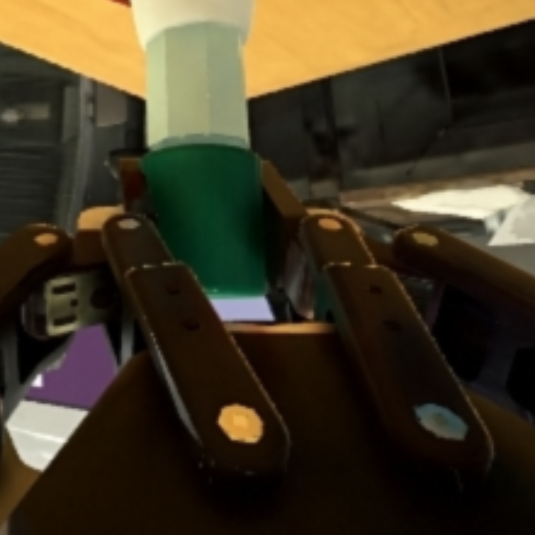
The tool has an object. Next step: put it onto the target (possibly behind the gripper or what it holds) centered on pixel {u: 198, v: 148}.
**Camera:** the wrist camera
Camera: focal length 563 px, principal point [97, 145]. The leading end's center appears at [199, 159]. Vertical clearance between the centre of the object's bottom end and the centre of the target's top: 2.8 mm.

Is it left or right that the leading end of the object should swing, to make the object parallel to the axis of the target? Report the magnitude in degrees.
1 degree left
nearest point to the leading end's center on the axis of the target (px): [199, 157]
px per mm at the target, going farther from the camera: 0.9
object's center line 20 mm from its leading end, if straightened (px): [202, 228]
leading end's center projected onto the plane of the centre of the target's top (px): [198, 149]

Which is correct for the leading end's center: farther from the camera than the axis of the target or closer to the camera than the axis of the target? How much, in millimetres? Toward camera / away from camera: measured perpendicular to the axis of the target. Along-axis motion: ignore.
Hard to tell from this view: probably between 5.0 mm closer and 6.0 mm farther. I'd look again from closer, or from another side.

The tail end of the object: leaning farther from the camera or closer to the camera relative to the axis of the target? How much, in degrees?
1 degree closer
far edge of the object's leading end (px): [199, 173]
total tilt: 2 degrees
